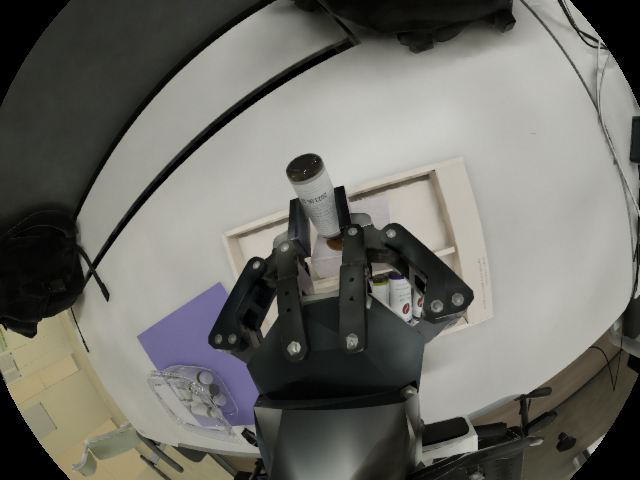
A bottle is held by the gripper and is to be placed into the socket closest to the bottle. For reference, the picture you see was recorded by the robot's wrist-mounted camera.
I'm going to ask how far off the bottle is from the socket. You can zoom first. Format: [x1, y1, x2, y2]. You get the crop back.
[270, 140, 450, 320]
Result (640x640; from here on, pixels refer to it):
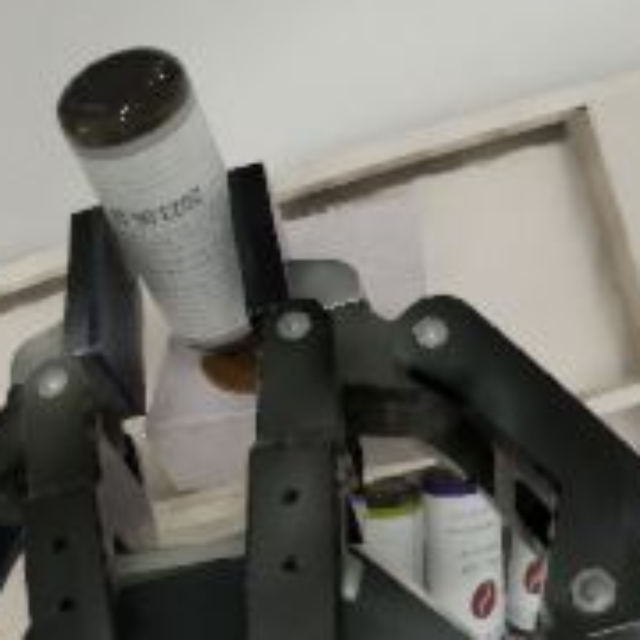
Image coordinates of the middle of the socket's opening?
x=268, y=342
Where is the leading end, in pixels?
x=229, y=328
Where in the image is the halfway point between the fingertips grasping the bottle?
x=183, y=220
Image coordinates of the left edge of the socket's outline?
x=208, y=367
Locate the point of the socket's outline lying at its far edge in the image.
x=252, y=307
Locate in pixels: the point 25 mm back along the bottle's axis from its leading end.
x=195, y=253
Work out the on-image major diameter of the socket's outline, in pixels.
130
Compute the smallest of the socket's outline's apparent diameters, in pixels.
80
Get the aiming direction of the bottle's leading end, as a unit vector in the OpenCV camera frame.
[0.32, 0.57, 0.75]
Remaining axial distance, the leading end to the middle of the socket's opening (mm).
6 mm
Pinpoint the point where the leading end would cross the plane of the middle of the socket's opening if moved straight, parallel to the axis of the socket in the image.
x=237, y=347
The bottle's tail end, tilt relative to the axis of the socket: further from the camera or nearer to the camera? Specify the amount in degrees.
13° nearer
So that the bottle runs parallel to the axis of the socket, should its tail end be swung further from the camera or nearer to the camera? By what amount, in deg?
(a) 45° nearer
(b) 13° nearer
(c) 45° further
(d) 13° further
d
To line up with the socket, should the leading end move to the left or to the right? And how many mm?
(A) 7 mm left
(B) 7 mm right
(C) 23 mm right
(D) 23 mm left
B
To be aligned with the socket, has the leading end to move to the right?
yes
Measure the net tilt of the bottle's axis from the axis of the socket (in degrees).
13
